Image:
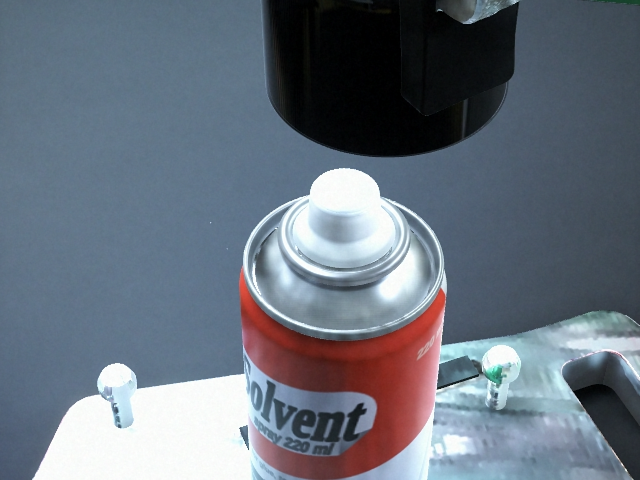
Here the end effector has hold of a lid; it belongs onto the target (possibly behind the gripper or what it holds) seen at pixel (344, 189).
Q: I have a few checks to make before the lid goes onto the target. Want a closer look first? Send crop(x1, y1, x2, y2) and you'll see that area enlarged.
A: crop(170, 0, 560, 390)
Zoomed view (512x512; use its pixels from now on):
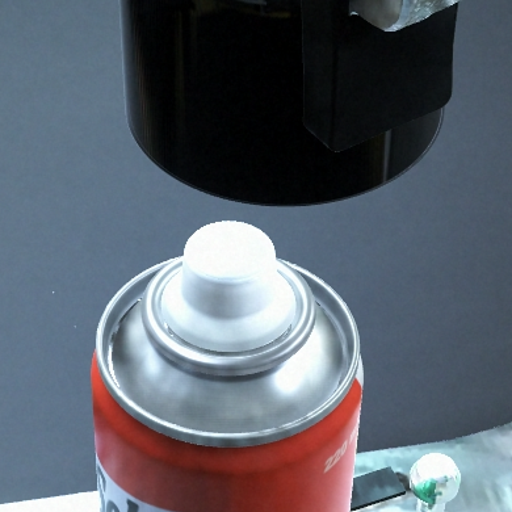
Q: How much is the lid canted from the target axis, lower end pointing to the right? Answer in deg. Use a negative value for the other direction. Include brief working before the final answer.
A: Lower end at (284,100)
10 mm back along its center line: (284,51)
If it were straight, that would be at (286,50)
The difference has a component of 1.6 px to the left
At about 6.21 px/mm, that's 1.6 / 6.21 = 0.3 mm
Its back end leans asin(0.3 / 10) = 2° that way, so its lower end points to the right
Answer: 2
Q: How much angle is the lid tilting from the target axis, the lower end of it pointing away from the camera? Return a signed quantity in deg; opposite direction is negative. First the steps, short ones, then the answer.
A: If it were straight, the lid would be seen about 53° from end-on
It's seen about 51° from end-on
Its back end leans 53 - 51 = 2° nearer to the camera, so its lower end points further from the camera
Answer: 2
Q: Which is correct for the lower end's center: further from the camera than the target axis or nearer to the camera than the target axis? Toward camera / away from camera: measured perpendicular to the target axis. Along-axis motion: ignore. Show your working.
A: Lower end at (284,100), target at (229,248)
Gap along the axis ≈ 34.4 mm
Pushed straight on, it lands at (276,253)
Its miss has a component of 3.2 px nearer to the camera
Scale that way ≈ 3.75 px/mm
Offset = 3.2 / 3.75 = 0.9 mm
Answer: Nearer
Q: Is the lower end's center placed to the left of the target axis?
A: No
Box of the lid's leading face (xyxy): [125, 6, 444, 208]
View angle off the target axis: 48 degrees
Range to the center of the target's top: 30.4 cm
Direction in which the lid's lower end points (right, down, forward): [0.02, 0.70, 0.72]
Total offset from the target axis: 8.6 mm
